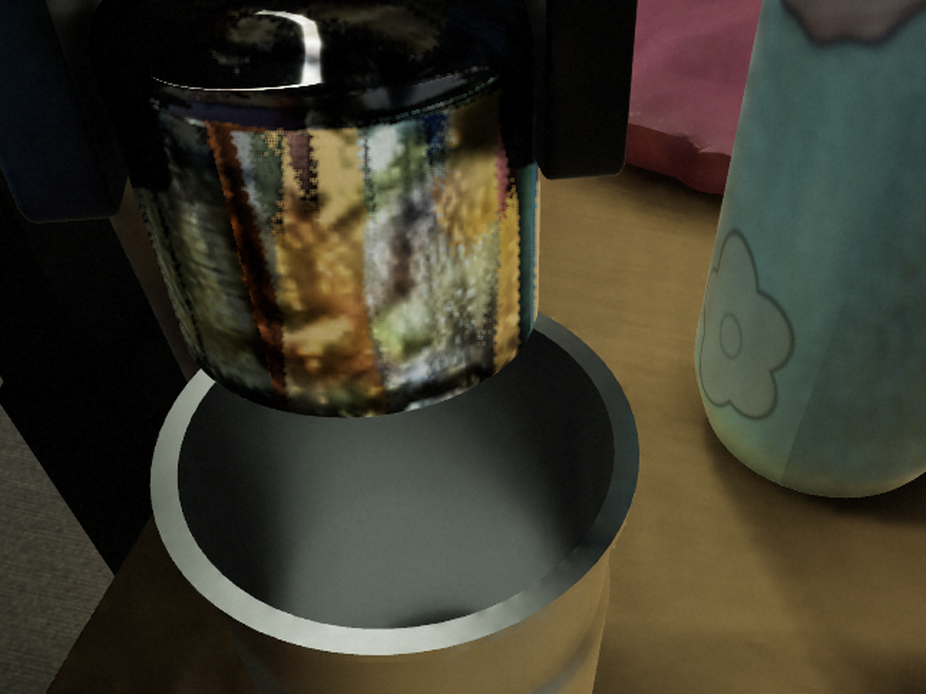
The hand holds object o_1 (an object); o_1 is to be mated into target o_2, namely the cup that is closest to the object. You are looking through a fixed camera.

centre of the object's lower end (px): [364, 306]
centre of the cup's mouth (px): [400, 444]
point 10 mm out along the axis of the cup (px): [389, 385]
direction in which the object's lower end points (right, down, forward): [-0.01, 0.65, 0.76]
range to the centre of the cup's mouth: 11.2 cm
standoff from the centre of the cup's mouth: 17 mm
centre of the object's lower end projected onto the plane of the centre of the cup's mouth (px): [384, 414]
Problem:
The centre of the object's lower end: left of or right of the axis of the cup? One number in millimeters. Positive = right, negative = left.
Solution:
-1
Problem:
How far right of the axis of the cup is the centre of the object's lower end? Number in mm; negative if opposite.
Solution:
-1
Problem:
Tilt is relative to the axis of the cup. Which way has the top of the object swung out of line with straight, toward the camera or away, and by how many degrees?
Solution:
Away from the camera, 6°
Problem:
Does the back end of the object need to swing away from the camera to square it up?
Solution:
No
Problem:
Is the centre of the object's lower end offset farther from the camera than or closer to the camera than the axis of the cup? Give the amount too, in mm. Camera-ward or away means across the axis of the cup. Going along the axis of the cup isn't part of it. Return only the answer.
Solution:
5 mm farther
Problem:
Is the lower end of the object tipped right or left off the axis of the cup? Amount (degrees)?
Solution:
1° left
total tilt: 6°
